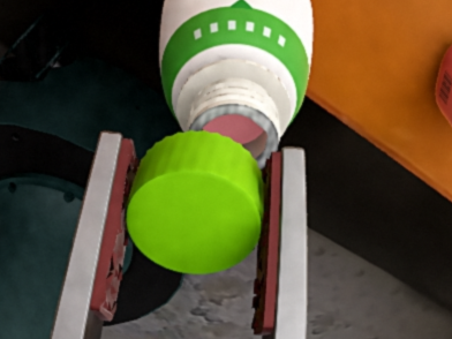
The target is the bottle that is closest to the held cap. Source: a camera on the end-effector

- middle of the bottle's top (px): (232, 142)
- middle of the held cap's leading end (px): (199, 186)
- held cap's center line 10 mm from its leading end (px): (195, 210)
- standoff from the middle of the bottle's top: 17 mm
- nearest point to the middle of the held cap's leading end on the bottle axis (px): (230, 184)
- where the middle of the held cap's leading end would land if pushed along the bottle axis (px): (204, 144)
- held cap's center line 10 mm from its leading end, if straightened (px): (195, 214)
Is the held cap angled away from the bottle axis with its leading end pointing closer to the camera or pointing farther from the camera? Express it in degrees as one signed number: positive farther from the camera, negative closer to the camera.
8
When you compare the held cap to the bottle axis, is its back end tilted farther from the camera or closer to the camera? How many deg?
8 deg closer
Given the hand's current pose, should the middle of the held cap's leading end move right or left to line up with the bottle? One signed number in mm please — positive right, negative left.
8
